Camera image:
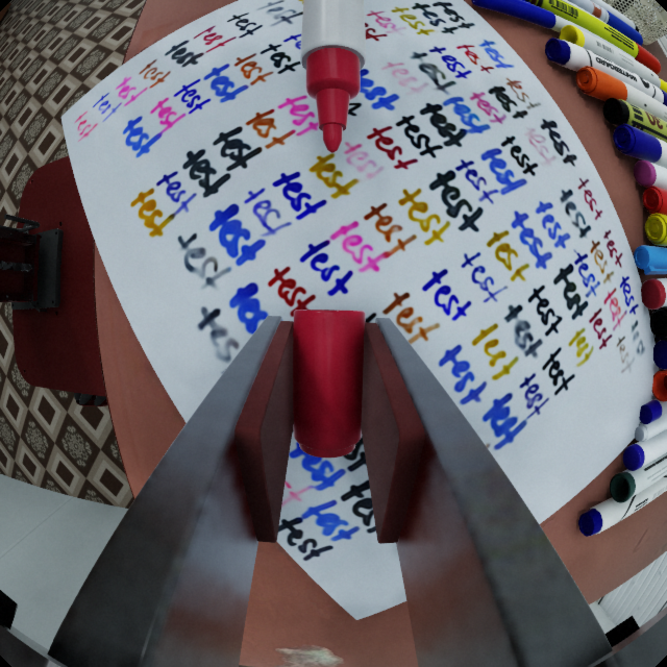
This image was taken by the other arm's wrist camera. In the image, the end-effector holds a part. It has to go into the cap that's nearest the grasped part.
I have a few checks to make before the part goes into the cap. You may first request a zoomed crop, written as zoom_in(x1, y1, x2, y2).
zoom_in(160, 0, 550, 390)
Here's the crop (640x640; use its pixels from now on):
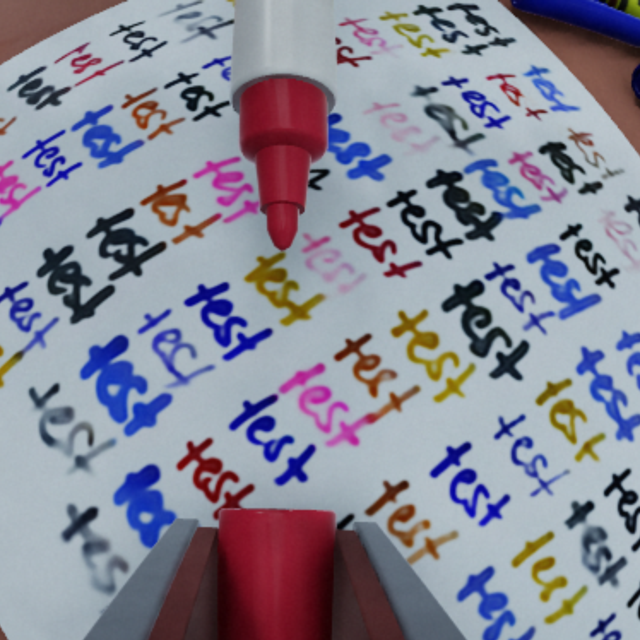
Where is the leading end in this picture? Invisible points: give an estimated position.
(282, 251)
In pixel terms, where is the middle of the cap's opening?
(277, 509)
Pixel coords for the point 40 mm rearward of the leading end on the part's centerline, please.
(283, 45)
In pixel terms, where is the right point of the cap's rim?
(327, 510)
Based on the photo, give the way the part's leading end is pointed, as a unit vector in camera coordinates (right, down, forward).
[-0.01, 0.98, 0.22]
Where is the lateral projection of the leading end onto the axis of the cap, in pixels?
(282, 264)
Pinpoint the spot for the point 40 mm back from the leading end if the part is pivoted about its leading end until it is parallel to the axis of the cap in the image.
(287, 66)
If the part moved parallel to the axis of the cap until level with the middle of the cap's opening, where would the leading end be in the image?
(276, 509)
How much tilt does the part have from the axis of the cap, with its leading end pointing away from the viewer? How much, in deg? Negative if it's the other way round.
8.0
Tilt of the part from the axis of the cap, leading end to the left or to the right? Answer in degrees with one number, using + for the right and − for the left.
0.8
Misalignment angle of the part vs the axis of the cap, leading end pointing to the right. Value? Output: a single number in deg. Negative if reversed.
0.8
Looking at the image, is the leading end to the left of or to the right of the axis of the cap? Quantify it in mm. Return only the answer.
Left, 0.1 mm
